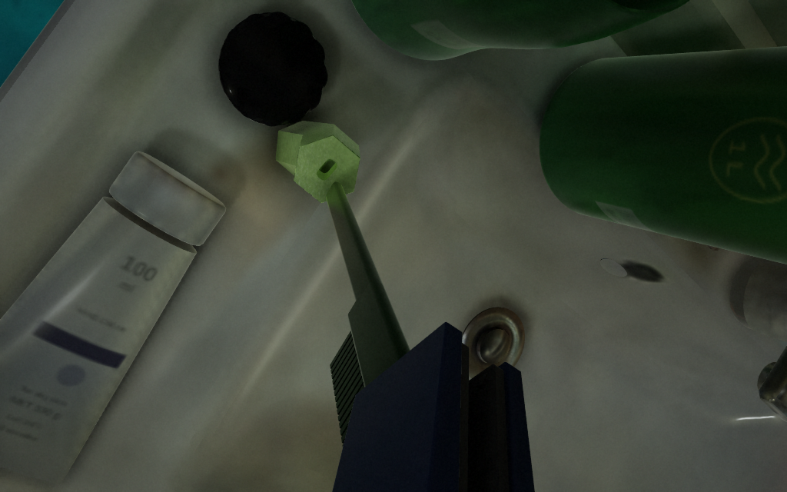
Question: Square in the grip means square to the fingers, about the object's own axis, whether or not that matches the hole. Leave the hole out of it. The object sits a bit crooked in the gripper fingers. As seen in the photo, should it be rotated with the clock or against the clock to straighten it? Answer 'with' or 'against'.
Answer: with

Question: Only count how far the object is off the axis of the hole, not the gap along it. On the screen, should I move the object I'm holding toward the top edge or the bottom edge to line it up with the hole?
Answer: top

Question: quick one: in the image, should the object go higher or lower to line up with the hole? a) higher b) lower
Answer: a

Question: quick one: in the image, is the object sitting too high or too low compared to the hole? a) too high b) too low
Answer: b

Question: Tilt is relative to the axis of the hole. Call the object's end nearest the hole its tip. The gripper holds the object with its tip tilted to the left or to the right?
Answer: The tip is tilted to the left.

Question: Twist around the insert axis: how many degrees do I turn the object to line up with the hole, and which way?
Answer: 11°, clockwise

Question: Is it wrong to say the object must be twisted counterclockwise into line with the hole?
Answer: Yes

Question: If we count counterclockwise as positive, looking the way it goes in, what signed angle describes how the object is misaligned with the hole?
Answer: 11°

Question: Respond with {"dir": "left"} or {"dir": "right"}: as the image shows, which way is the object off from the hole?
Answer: {"dir": "right"}

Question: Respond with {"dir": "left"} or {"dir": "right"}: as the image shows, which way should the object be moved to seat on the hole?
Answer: {"dir": "left"}

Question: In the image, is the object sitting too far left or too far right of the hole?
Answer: Right
